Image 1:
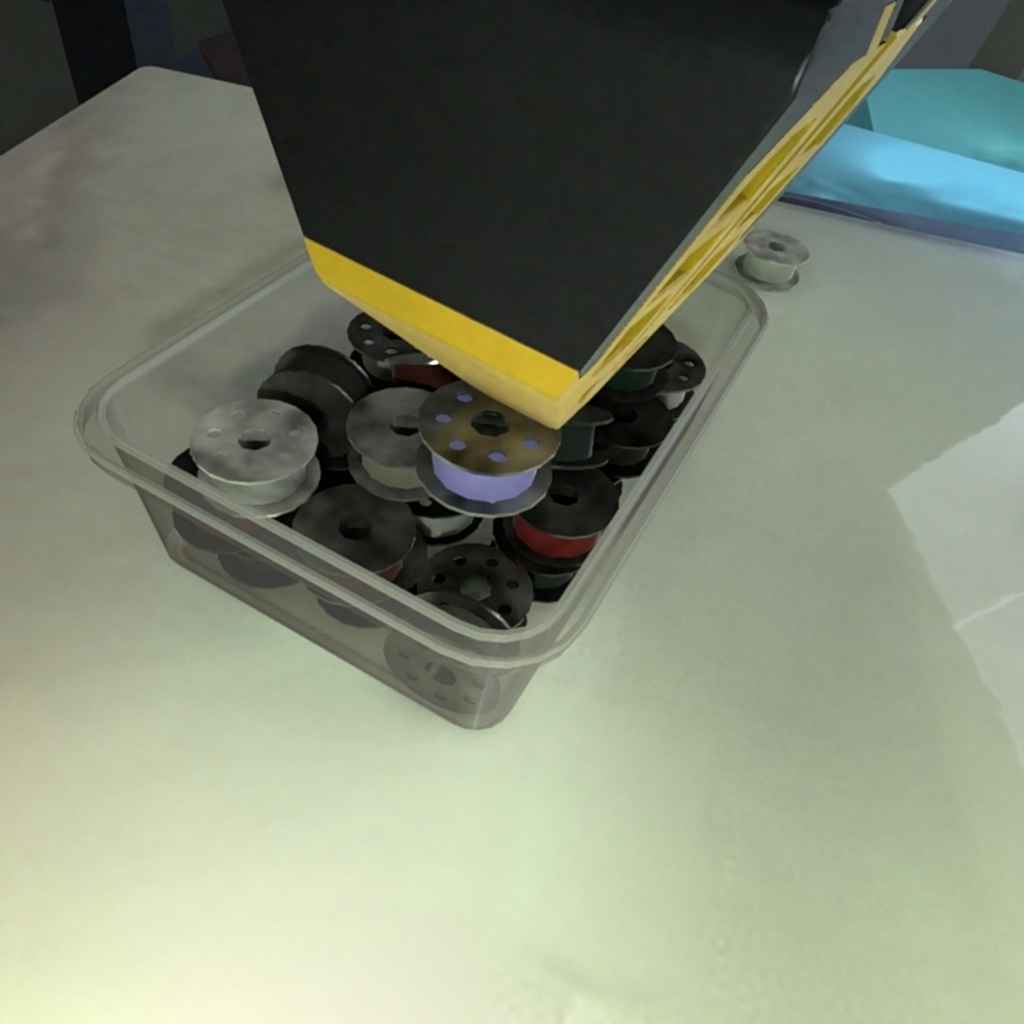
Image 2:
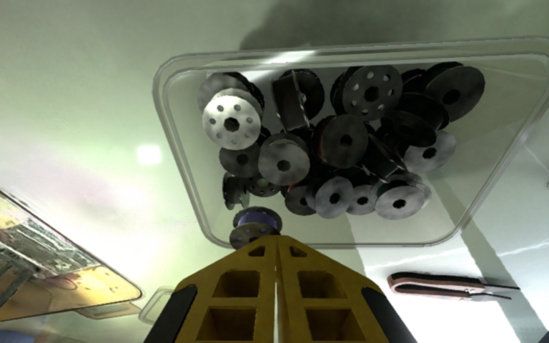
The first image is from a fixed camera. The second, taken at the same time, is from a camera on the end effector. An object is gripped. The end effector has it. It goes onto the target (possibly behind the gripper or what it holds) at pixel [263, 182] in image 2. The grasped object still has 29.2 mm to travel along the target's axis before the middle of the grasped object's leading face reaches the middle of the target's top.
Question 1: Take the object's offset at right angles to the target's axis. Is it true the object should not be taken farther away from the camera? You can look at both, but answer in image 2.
No
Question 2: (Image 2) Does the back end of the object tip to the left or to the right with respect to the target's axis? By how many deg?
Right, 1°
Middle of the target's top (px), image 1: (475, 587)
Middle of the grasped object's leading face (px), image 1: (484, 467)
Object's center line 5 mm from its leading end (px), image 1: (487, 442)
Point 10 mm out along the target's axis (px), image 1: (481, 552)
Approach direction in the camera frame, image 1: [-0.12, 0.67, 0.73]
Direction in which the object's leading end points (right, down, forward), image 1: [-0.13, 0.68, 0.72]
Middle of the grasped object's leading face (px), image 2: (257, 223)
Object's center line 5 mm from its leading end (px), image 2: (256, 233)
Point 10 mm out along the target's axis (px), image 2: (261, 195)
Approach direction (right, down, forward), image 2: [0.03, -0.59, 0.80]
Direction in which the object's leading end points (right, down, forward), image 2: [0.02, -0.59, 0.80]
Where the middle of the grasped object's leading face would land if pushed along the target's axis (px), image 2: (263, 180)
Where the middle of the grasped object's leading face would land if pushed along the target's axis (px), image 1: (468, 583)
